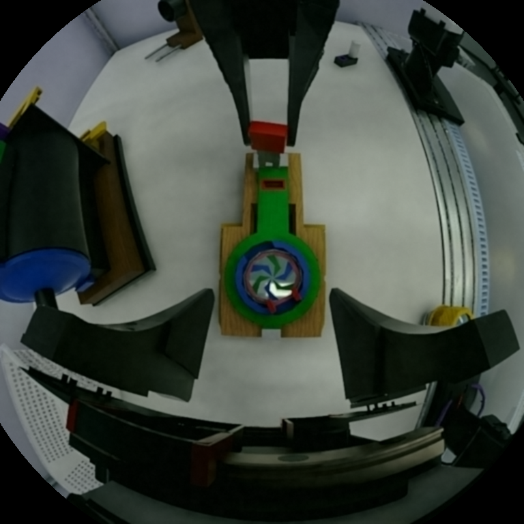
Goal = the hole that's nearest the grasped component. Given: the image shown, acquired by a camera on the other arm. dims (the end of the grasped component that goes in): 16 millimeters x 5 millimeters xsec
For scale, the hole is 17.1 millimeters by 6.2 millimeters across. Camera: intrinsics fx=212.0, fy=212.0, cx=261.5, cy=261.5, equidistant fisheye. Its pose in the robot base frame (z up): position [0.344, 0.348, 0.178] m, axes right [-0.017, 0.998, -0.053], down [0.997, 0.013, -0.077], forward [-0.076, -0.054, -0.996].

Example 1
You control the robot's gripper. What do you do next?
Tilt the grasped component's top 3 degrees further from the camera, pivoting on its lower end. Roll it 10 degrees anticlockwise, as seen from its top. Shift the grasped component 2.8 mm to the right. Then push it straight in.

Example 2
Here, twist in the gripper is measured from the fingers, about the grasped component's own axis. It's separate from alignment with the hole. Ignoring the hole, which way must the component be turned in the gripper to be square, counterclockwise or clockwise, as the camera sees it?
It must be turned counterclockwise in the gripper.

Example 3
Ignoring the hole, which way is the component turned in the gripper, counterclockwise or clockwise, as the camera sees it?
It's turned clockwise in the gripper.

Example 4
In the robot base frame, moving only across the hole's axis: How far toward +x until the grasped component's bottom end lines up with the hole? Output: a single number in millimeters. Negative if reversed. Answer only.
0.0

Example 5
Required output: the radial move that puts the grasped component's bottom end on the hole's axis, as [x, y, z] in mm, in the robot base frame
[0.0, 2.8, 0.0]

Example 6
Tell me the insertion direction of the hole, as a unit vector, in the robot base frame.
[0.00, 0.00, -1.00]

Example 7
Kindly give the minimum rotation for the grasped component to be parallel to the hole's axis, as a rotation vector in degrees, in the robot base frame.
[0, -3, 0]

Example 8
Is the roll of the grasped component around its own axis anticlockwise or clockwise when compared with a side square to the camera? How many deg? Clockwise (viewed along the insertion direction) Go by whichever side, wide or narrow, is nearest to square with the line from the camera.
Clockwise, 12 degrees

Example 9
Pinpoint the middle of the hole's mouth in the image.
(273, 184)

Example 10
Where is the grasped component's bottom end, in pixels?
(269, 167)

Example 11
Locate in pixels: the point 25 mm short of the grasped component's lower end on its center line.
(268, 151)

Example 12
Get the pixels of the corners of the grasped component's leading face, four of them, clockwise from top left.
(260, 164), (278, 166), (278, 170), (260, 167)

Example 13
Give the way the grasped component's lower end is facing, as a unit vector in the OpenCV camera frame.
[0.05, 0.03, 1.00]

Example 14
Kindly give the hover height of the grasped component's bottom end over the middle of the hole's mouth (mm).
32.3 mm

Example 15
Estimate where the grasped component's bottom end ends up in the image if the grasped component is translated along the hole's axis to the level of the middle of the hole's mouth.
(270, 184)

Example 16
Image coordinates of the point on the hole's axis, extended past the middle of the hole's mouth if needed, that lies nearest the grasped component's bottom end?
(273, 167)

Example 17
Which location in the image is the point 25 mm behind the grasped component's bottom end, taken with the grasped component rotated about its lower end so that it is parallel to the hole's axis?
(268, 149)
